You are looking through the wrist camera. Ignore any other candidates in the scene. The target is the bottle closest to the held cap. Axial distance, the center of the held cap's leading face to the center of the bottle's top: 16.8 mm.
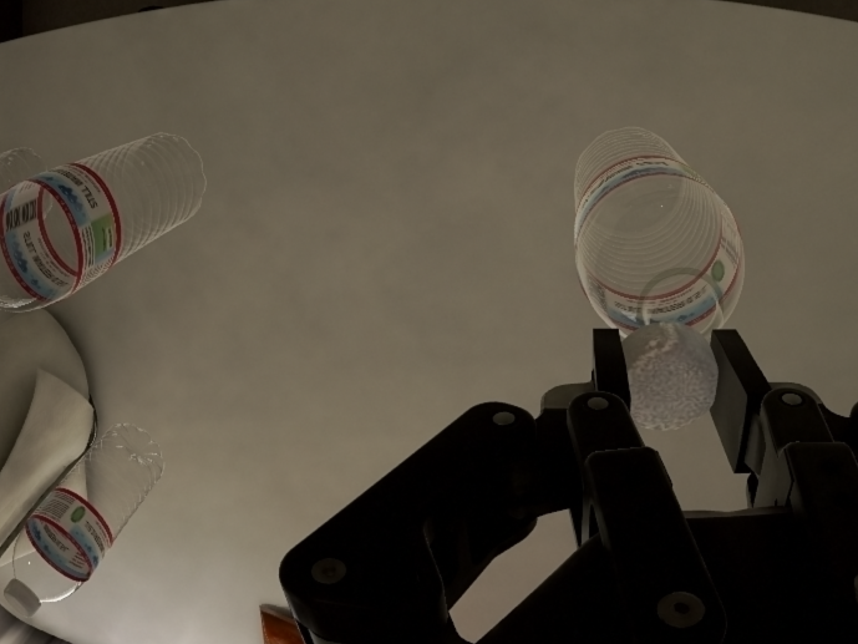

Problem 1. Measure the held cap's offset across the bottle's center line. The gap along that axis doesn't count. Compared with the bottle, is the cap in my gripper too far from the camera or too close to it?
It's too far from the camera.
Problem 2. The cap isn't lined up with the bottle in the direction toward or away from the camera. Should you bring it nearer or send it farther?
Nearer
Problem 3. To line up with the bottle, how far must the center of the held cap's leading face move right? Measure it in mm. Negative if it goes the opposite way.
10.3
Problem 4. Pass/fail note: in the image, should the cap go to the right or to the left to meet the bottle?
To the right
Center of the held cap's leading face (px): (662, 367)
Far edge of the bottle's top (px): (696, 355)
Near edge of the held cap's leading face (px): (647, 323)
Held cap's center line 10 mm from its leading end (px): (667, 386)
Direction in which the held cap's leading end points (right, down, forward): [-0.02, -0.39, 0.92]
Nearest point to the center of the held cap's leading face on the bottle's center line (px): (697, 352)
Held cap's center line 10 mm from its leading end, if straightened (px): (667, 386)
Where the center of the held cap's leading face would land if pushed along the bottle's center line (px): (654, 338)
